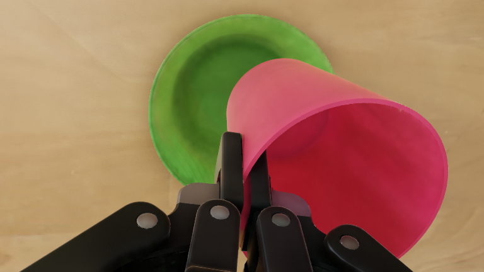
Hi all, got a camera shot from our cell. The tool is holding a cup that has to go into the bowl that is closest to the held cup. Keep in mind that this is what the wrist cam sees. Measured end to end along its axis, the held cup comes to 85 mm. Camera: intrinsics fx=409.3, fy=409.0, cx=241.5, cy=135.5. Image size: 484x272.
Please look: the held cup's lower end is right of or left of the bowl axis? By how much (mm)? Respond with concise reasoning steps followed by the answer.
Leading end at x=279, y=110, bowl at x=246, y=115
Gap along the axis ≈ 37.0 mm
Pushed straight in, it lands at x=266, y=98
Its miss has a component of 20.0 px right
Scale that way ≈ 1.61 px/mm
Offset = 20.0 / 1.61 = 12.4 mm
Answer: Right, 12.4 mm

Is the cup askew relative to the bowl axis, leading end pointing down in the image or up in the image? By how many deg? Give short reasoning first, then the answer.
Leading end at x=279, y=110
50 mm back along its center line: x=311, y=154
If it were straight, that would be at x=304, y=135
The difference has a component of 20.6 px down in the image
At about 2.32 px/mm, that's 20.6 / 2.32 = 8.9 mm
Its back end leans asin(8.9 / 50) = 10° that way, so its leading end points up in the image
Answer: Up, 10 degrees

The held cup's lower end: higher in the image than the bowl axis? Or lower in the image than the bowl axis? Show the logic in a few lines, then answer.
Leading end at x=279, y=110, bowl at x=246, y=115
Gap along the axis ≈ 37.0 mm
Pushed straight in, it lands at x=266, y=98
Its miss has a component of 16.6 px up in the image
Scale that way ≈ 1.6 px/mm
Offset = 16.6 / 1.6 = 10.4 mm
Answer: Higher

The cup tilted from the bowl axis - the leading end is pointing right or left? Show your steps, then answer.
Leading end at x=279, y=110
50 mm back along its center line: x=311, y=154
If it were straight, that would be at x=304, y=135
The difference has a component of 8.4 px right
At about 2.36 px/mm, that's 8.4 / 2.36 = 3.6 mm
Its back end leans asin(3.6 / 50) = 4° that way, so its leading end points left
Answer: Left

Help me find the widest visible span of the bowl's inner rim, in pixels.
189 px

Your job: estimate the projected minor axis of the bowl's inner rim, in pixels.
182 px

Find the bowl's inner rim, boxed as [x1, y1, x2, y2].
[151, 17, 338, 202]

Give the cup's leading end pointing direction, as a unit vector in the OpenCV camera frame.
[-0.18, -0.43, 0.89]
